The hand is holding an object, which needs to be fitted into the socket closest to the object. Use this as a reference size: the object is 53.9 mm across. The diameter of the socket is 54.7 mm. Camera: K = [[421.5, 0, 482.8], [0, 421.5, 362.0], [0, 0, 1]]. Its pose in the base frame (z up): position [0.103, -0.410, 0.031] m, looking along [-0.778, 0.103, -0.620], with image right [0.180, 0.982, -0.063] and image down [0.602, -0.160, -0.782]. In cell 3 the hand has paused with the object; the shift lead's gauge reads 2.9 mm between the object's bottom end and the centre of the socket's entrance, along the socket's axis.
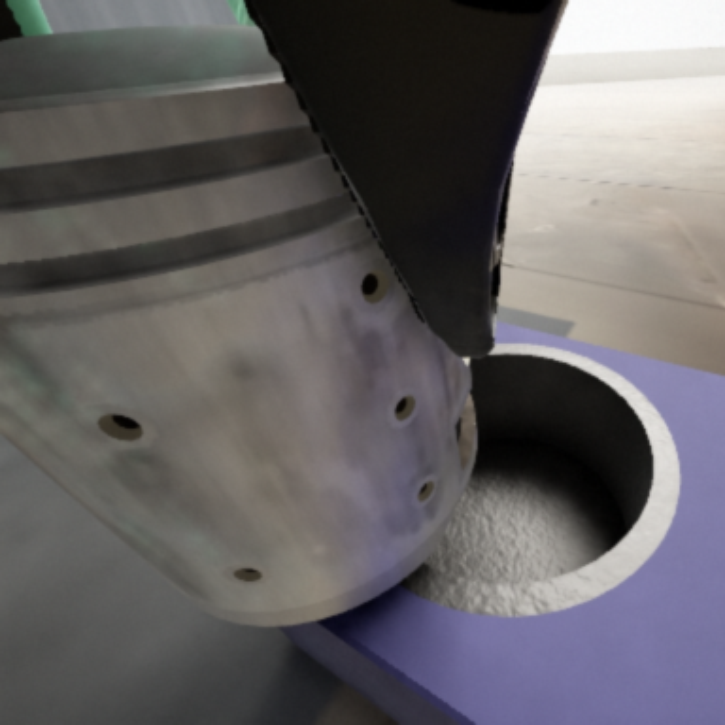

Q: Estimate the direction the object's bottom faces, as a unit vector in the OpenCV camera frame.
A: [0.06, 0.79, 0.62]
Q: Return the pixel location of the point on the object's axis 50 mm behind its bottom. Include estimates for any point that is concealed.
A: (200, 168)
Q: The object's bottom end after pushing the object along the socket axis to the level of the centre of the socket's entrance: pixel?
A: (335, 471)
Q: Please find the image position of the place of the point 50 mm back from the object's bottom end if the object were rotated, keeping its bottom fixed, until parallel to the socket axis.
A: (199, 169)
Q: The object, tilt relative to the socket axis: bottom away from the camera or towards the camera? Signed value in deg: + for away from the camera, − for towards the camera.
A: -0.3
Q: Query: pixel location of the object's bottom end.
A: (331, 462)
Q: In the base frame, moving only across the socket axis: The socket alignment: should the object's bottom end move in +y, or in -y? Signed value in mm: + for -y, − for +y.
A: -32.4
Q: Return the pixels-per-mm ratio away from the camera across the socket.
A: 4.0
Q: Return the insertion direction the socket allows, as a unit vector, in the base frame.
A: [0.00, 0.00, -1.00]
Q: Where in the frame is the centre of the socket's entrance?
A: (504, 438)
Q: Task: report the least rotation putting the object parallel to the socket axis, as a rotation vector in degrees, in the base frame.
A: [0, 0, 0]
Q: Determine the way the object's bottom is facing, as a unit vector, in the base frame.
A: [0.00, 0.00, -1.00]
